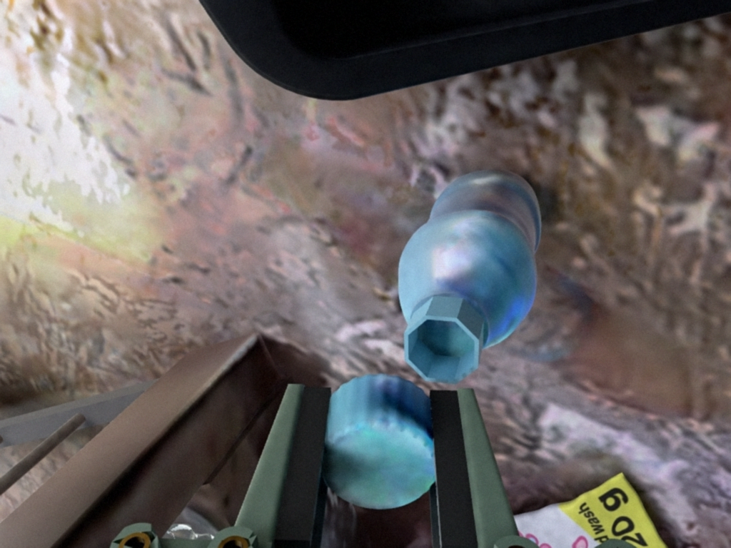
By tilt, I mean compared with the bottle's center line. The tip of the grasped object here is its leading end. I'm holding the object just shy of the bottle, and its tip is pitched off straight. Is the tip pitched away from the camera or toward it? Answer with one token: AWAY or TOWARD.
TOWARD
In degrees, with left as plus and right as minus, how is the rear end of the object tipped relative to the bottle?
-14°
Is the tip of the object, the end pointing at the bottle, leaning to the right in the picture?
No
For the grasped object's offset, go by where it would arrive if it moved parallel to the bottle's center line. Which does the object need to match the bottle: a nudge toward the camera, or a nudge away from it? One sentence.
It needs a nudge toward the camera.
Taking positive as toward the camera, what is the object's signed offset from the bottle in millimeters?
-6.0 mm
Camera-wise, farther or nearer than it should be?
Farther
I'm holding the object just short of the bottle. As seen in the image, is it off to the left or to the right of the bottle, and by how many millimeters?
To the left, 9.8 mm
